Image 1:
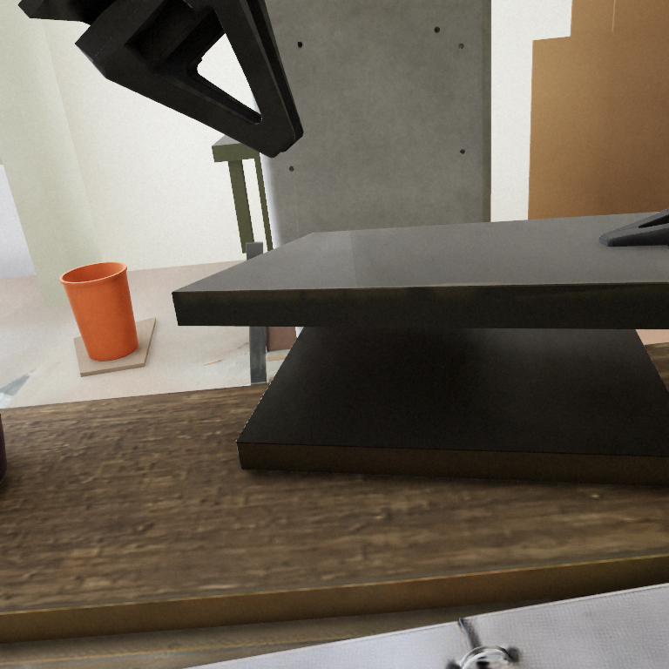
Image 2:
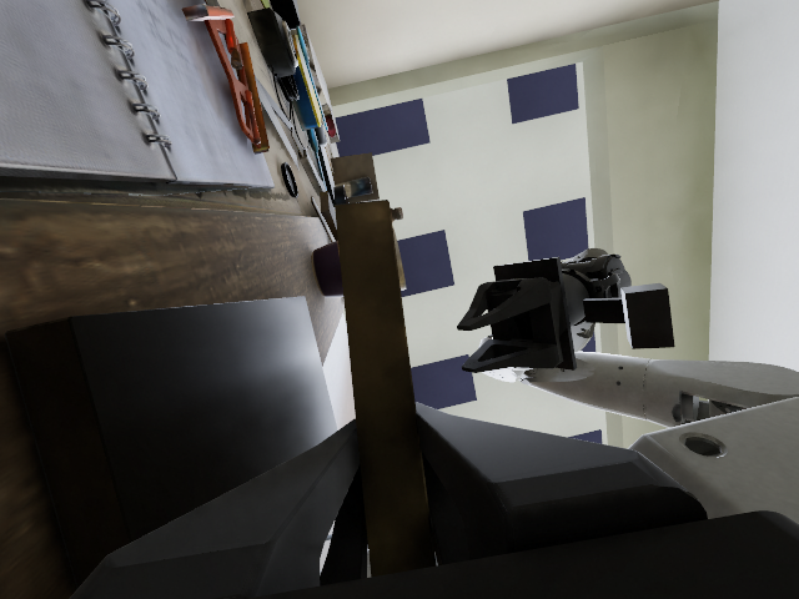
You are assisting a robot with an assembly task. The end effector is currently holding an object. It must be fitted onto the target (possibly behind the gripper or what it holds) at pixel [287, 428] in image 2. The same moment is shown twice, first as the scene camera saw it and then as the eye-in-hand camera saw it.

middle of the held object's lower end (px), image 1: (435, 280)
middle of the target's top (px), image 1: (456, 369)
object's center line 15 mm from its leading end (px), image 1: (433, 250)
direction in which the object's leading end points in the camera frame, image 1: [0.12, 0.95, 0.29]
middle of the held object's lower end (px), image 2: (374, 409)
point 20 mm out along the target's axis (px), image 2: (323, 419)
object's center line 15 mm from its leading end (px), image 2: (400, 405)
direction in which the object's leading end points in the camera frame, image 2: [-0.99, 0.12, -0.07]
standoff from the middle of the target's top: 47 mm
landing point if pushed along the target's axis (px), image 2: (294, 428)
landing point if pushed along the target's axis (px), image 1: (438, 365)
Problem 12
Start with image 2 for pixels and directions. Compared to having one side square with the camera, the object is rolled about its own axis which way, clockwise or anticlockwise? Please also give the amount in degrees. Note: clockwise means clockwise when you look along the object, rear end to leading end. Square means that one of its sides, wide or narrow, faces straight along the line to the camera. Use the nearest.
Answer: anticlockwise, 9°
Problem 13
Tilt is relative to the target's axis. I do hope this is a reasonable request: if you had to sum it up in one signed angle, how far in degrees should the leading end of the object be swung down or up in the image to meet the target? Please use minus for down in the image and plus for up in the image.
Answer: -5°
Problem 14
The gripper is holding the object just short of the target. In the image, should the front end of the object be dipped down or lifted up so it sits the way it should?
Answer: down
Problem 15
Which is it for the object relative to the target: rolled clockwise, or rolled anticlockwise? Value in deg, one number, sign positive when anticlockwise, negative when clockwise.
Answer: -11
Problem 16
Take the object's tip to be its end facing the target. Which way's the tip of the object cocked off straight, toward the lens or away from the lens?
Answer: Toward
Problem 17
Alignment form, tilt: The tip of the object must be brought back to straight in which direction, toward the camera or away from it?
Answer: The tip must be brought back 5° away from the camera.
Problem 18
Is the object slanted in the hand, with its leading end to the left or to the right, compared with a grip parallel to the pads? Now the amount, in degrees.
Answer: left, 90°
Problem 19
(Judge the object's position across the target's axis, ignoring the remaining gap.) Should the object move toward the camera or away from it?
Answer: toward
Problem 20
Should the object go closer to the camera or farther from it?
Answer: Closer
